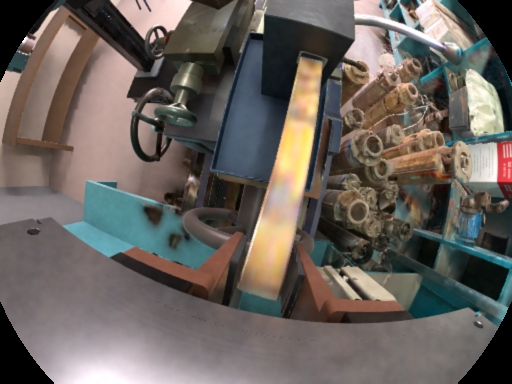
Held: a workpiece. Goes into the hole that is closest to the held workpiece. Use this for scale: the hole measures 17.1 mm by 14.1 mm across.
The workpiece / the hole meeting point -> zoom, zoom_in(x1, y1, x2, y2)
zoom_in(270, 50, 370, 150)
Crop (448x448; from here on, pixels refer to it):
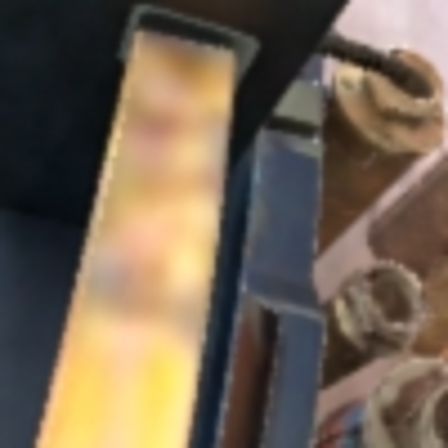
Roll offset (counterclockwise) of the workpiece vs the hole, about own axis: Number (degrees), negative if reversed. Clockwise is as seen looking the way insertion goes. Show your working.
Across its leading end, its midline runs from (131, 52) to (229, 76)
Matched to the hole, that would run from (131, 49) to (228, 79)
So it's rolled about 5° counterclockwise
Final answer: 5
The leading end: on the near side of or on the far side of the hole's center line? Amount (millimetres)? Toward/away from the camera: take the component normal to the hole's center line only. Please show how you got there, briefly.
Leading end at (180, 63), hole at (186, 49)
Gap along the axis ≈ 3.4 mm
Pushed straight in, it lands at (183, 48)
Its miss has a component of 1.0 px to the near side
Scale that way ≈ 3.75 px/mm
Offset = 1.0 / 3.75 = 0.3 mm
Final answer: 0.3 mm to the near side
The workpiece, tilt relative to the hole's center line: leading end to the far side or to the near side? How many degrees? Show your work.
If it were straight, the workpiece would be seen about 52° from end-on
It's seen about 43° from end-on
Its rear end leans 52 - 43 = 9° to the near side, so its leading end points to the far side
Final answer: 9° to the far side
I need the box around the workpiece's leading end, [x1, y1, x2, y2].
[126, 22, 238, 102]
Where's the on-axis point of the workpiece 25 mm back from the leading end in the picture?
(159, 179)
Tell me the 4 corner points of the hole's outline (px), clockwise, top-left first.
(142, 8), (252, 42), (226, 88), (125, 58)
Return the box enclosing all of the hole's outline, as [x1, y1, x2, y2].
[125, 8, 252, 88]
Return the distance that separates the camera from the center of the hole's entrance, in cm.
14.6 cm
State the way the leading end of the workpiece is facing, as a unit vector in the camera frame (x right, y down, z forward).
[0.25, -0.96, 0.10]
